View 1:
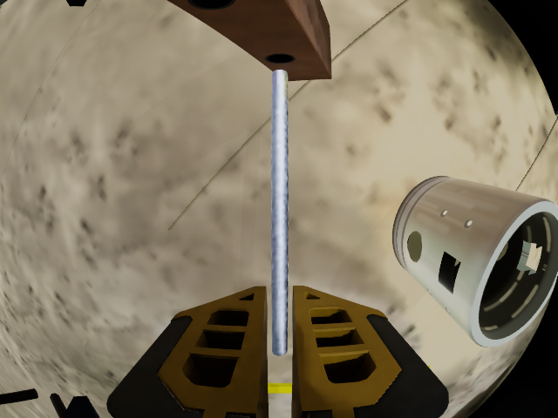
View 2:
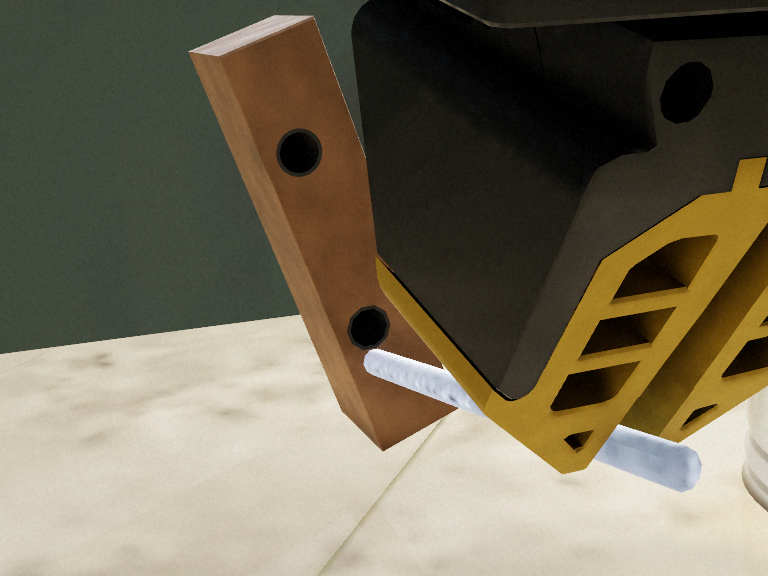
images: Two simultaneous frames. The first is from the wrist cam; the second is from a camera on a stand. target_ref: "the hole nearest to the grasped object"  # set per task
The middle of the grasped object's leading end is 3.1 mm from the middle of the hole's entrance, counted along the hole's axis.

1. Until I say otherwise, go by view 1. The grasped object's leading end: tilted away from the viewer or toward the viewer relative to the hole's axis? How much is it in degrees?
Away, 11 degrees

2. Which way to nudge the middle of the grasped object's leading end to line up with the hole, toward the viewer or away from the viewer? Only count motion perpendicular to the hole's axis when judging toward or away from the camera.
Toward

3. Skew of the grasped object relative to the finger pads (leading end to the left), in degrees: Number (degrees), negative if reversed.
0
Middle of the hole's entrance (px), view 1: (280, 58)
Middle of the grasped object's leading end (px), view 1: (279, 72)
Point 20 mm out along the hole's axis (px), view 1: (280, 110)
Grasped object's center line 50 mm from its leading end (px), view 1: (280, 200)
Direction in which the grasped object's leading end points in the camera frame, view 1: [0.00, -1.00, -0.03]
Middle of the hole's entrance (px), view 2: (368, 327)
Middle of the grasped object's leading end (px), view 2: (374, 361)
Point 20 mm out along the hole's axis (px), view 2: (403, 353)
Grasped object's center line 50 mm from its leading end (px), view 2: (472, 395)
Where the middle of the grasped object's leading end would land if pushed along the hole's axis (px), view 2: (369, 357)
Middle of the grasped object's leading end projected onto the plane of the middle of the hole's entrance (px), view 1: (279, 65)

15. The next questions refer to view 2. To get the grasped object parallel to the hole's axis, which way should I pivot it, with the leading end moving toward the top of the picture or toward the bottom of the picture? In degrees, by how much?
Up, 11 degrees

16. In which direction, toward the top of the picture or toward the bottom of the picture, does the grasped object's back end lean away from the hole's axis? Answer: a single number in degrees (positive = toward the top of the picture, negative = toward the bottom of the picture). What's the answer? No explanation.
11

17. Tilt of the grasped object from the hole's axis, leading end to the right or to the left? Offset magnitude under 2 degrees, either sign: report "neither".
neither

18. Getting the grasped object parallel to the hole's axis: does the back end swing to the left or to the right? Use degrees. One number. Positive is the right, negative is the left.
0

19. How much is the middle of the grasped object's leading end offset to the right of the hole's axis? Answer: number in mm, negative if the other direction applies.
0
